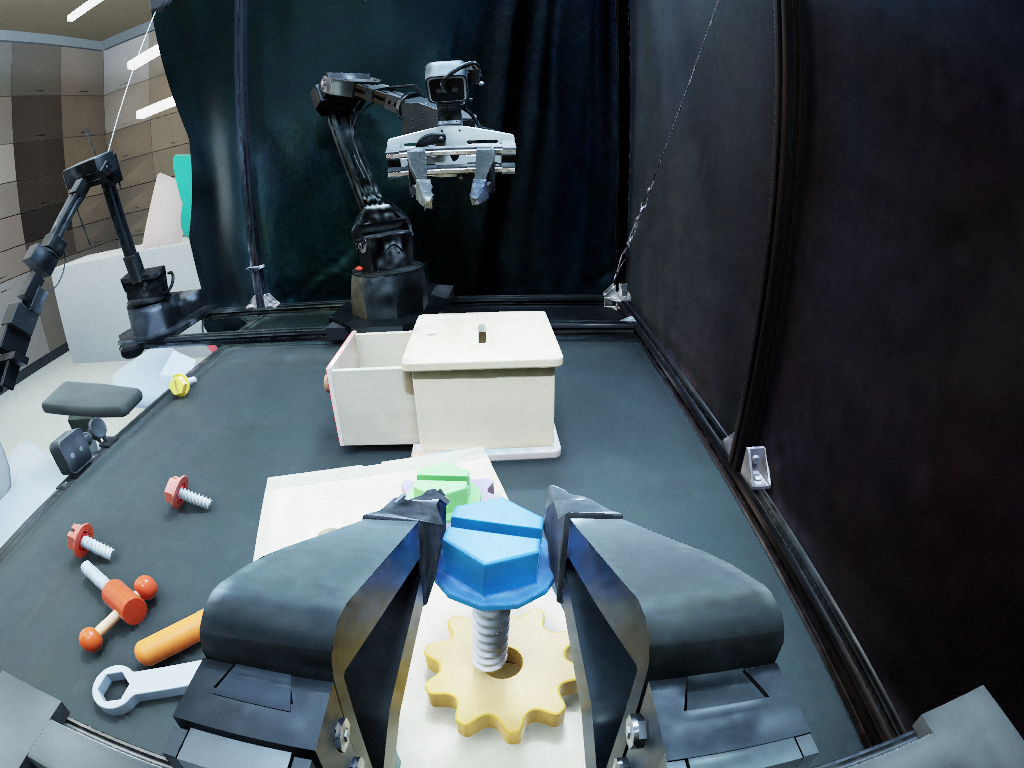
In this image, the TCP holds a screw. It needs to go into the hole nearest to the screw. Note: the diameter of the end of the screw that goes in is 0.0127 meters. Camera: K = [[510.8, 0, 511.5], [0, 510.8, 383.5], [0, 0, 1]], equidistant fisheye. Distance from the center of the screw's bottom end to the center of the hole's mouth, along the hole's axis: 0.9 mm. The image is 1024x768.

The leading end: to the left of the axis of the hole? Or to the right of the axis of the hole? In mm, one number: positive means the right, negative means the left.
-4.1
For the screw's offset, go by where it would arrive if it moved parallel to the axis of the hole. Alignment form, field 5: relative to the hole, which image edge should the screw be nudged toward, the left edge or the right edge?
Right edge
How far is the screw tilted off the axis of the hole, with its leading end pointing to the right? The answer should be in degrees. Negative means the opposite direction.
-3
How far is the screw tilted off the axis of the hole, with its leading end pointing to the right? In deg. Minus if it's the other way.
-3
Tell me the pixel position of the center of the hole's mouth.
(502, 662)
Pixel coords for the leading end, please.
(489, 660)
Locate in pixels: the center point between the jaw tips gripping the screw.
(497, 500)
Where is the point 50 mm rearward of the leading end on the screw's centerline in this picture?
(493, 552)
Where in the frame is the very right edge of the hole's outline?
(522, 660)
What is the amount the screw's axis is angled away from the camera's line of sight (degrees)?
35 degrees
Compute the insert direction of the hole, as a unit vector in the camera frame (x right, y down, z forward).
[0.01, 0.91, 0.42]
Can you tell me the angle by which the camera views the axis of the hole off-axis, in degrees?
34 degrees
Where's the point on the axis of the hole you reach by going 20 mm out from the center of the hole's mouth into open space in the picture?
(500, 626)
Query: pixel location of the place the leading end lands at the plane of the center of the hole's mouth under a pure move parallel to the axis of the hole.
(489, 661)
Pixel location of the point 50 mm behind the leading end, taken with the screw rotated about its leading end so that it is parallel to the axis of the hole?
(482, 555)
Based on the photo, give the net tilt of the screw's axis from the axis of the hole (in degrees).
4 degrees
